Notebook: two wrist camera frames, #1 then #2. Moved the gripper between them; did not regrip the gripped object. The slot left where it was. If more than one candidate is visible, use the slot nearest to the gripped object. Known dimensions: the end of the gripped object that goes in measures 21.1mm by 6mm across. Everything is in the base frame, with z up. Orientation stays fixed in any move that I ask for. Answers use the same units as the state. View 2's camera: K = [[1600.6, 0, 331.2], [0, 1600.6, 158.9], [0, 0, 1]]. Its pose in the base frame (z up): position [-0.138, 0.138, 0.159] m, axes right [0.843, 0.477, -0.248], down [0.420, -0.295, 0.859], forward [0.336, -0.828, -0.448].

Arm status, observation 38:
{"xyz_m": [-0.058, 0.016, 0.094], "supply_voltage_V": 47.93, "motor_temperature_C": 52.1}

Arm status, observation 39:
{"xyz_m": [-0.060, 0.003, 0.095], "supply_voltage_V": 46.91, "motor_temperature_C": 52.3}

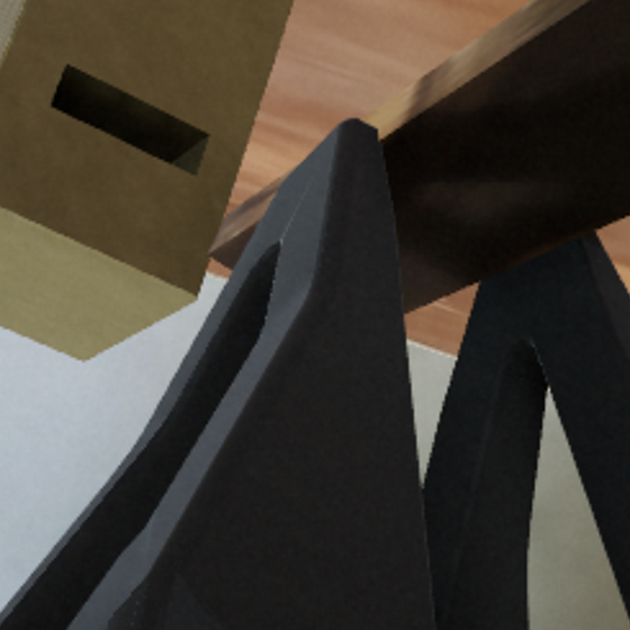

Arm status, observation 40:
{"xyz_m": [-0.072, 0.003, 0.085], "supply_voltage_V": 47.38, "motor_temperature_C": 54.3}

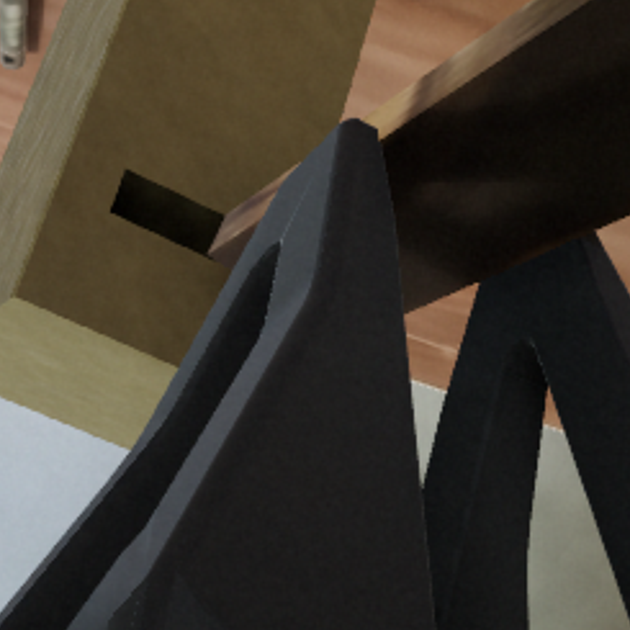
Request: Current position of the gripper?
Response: [-0.072, 0.003, 0.085]
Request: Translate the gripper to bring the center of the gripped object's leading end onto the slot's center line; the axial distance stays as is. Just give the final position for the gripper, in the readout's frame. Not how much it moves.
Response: [-0.080, 0.003, 0.076]
